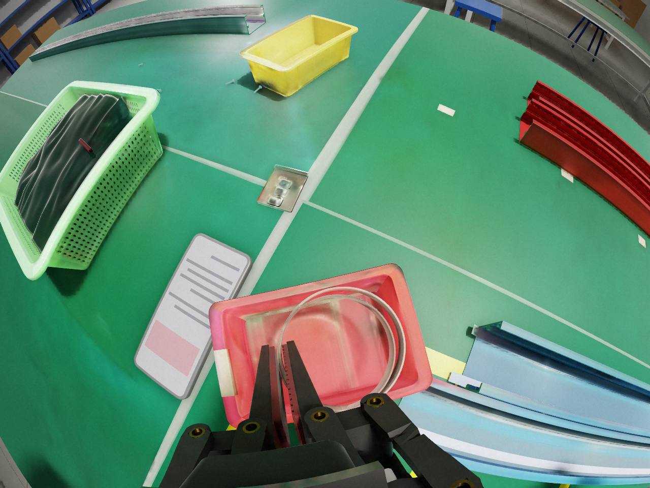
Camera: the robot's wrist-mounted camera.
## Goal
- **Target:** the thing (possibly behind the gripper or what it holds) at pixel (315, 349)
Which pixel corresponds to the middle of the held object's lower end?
(337, 351)
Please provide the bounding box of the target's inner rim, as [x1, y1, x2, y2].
[219, 272, 420, 420]
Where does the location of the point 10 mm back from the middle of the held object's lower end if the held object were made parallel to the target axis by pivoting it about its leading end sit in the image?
(337, 351)
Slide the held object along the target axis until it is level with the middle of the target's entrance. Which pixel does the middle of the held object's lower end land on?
(337, 351)
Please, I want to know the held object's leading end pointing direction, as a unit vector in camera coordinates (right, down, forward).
[-0.12, 0.26, 0.96]
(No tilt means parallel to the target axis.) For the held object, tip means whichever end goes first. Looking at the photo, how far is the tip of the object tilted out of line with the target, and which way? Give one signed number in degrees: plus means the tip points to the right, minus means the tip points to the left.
-9.2°
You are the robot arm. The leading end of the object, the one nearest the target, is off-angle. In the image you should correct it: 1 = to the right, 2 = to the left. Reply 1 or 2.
1
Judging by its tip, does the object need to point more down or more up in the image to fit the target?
down
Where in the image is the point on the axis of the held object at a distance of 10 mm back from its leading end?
(340, 353)
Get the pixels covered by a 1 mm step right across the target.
1.4
